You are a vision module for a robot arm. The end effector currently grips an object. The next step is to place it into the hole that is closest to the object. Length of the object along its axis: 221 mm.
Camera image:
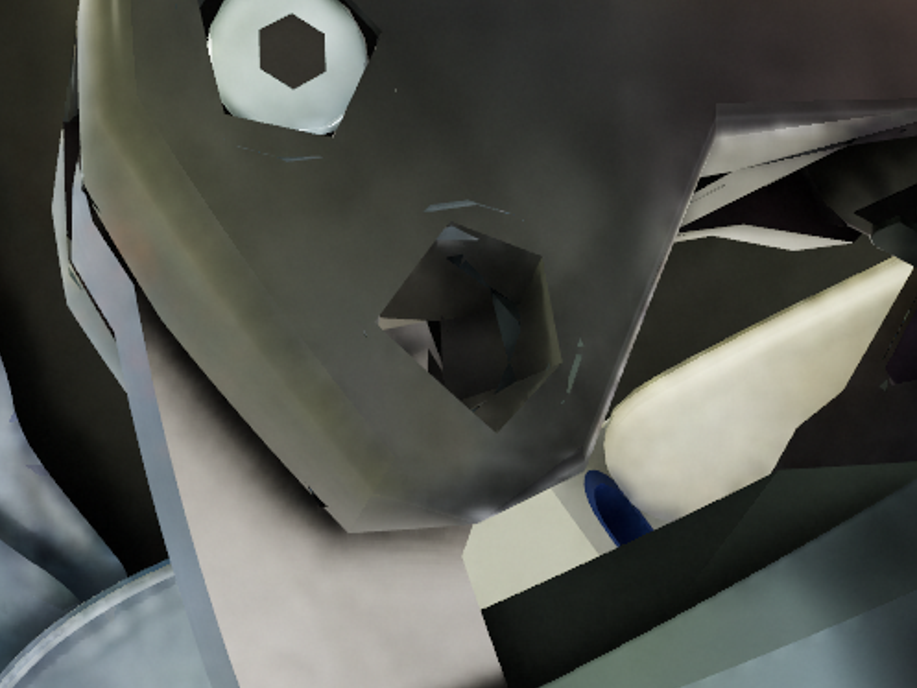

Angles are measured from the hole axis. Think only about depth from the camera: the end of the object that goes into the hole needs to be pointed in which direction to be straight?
Away from the camera

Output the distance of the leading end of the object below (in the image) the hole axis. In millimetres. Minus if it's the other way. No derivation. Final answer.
-9.3
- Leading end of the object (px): (620, 485)
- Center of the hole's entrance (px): (641, 547)
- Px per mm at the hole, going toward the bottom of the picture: 6.8
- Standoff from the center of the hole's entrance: 2.5 mm
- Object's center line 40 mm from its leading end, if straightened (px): (817, 372)
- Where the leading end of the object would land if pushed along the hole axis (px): (610, 491)
